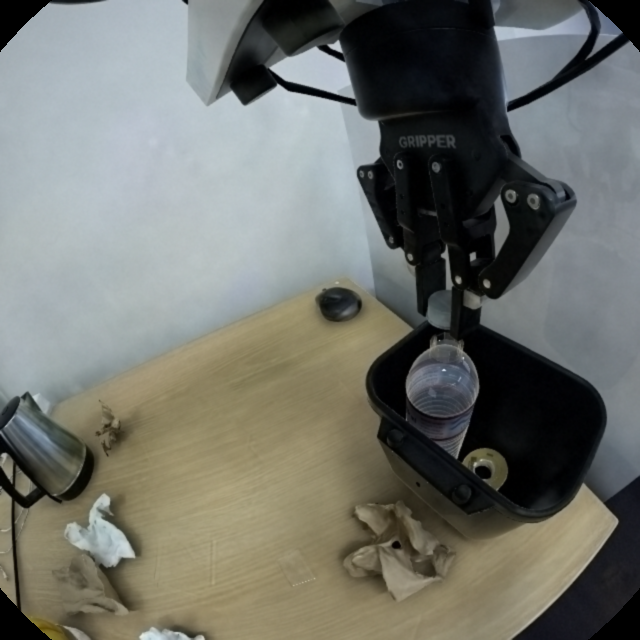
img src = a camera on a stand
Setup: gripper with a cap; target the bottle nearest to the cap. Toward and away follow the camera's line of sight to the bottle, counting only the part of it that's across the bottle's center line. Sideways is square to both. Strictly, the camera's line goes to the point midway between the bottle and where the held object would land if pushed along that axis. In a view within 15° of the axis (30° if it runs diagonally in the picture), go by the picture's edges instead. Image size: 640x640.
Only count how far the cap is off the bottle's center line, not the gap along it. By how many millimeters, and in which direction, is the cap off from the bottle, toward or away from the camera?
6.4 mm toward the camera
